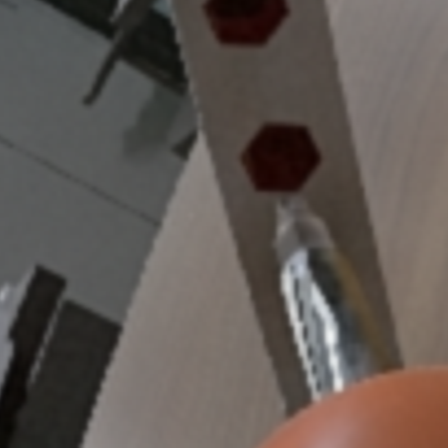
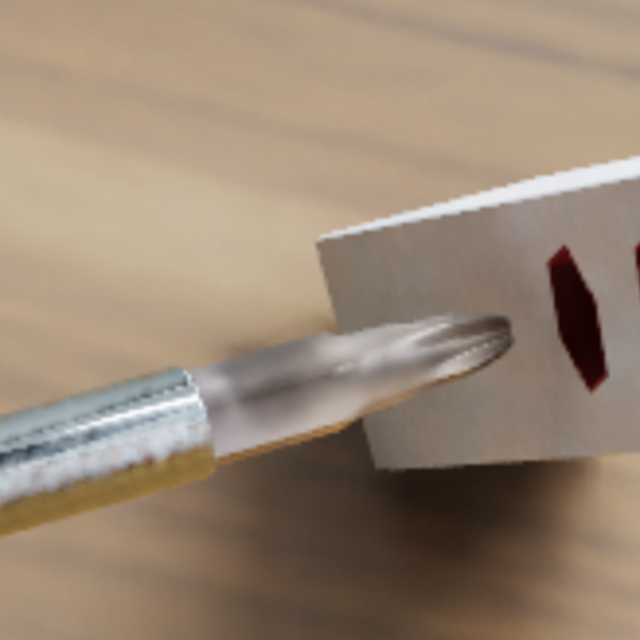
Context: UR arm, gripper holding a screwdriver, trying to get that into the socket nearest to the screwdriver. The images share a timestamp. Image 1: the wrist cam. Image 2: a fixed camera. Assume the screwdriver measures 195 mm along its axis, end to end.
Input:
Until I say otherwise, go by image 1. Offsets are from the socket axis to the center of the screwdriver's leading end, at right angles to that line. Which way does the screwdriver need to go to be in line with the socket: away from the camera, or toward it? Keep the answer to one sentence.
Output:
It needs to go toward the camera.
